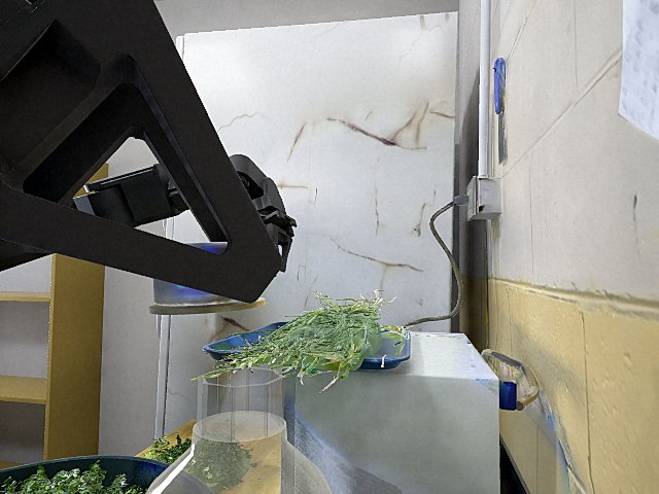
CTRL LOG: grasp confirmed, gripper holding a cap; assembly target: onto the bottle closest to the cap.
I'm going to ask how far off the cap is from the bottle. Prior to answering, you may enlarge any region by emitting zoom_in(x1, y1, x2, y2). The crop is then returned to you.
zoom_in(60, 184, 370, 494)
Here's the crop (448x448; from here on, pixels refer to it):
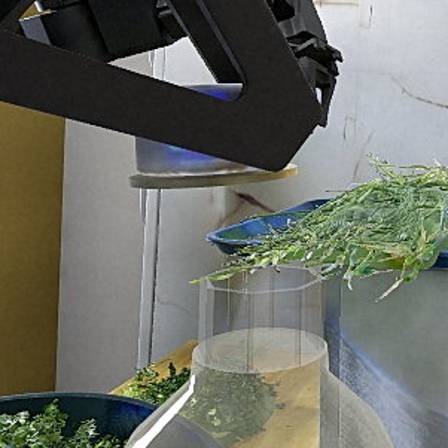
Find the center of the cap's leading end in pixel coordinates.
[215, 178]
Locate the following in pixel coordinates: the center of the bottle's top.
[262, 277]
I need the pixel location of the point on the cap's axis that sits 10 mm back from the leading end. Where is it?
[213, 128]
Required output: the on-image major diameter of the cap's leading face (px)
169 px
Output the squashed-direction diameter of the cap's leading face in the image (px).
15 px
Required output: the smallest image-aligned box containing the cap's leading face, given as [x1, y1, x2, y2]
[129, 169, 297, 188]
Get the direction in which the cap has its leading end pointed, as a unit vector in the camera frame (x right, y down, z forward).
[0.05, 1.00, -0.03]
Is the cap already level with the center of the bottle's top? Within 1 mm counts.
No
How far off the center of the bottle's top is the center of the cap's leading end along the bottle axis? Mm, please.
20.5 mm
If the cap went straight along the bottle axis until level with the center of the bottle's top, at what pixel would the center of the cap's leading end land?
[213, 281]
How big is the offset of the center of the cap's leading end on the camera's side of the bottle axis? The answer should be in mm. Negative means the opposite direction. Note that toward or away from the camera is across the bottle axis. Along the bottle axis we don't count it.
1.6
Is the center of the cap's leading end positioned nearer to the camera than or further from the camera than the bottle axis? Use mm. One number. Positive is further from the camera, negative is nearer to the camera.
-1.6
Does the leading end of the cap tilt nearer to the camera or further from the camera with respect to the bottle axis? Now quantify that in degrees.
0°
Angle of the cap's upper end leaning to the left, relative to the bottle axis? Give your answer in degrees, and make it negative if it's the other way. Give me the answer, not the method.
4
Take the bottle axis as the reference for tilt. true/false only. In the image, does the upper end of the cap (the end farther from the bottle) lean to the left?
true
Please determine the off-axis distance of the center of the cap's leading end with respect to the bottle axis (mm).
9.9 mm
